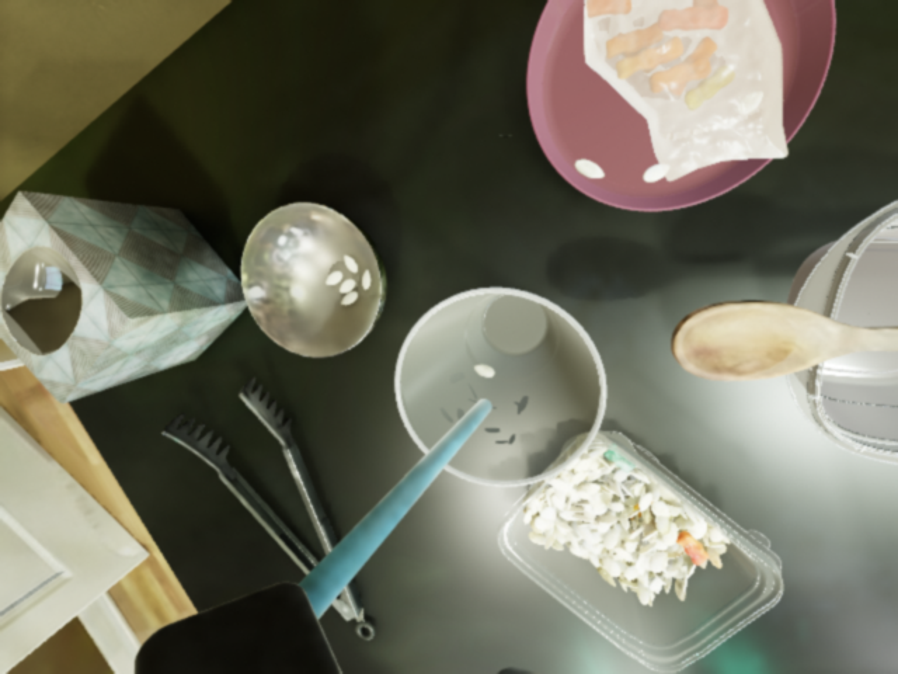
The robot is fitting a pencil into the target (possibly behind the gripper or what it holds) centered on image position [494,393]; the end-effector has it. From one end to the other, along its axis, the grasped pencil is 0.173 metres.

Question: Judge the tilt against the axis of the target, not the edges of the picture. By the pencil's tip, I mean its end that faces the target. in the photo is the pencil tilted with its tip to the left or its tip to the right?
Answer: right

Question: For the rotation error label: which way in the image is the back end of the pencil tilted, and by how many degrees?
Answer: Left, 9°

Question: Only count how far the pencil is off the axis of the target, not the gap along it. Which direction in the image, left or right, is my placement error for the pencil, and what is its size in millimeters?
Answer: Left, 2.4 mm

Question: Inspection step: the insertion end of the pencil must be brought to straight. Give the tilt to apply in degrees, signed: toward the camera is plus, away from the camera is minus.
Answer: 2°

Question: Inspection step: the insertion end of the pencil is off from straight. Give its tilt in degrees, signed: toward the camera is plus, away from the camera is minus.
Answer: -2°

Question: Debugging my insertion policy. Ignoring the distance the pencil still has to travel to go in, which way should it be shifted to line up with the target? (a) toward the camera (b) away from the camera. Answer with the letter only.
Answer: a
